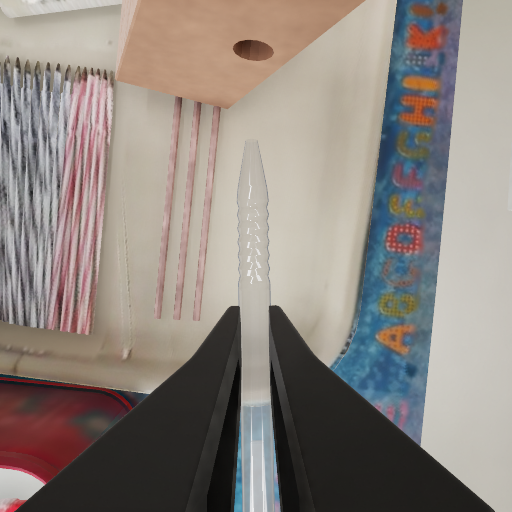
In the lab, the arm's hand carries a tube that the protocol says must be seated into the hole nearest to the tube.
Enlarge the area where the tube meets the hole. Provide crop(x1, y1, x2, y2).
crop(110, 0, 410, 300)
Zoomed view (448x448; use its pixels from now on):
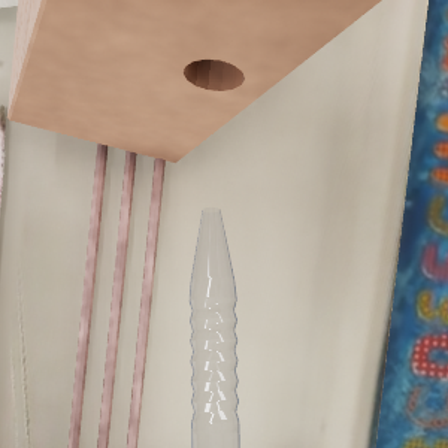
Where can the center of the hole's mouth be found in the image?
(214, 76)
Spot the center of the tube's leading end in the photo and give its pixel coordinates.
(211, 209)
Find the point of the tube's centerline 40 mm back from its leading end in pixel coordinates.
(215, 411)
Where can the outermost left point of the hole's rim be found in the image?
(183, 72)
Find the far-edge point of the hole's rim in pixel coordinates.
(212, 90)
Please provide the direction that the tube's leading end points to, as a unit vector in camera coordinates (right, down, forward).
[-0.02, -1.00, 0.00]
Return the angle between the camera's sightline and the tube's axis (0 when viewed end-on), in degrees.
74°
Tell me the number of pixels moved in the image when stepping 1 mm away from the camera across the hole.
2.6
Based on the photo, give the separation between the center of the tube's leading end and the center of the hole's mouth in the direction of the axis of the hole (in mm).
24.4 mm
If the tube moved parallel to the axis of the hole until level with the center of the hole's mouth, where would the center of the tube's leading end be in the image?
(223, 87)
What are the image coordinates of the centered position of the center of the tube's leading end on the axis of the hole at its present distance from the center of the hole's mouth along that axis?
(201, 203)
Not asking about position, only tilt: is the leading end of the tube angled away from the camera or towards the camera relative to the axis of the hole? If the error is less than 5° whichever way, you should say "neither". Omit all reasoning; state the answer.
neither
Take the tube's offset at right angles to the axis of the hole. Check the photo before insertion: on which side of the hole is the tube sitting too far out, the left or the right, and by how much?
The right, 2.0 mm
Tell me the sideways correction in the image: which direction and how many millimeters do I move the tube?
Left, 2.0 mm
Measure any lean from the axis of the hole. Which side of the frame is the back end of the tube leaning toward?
Right
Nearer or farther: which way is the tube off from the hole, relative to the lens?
Farther
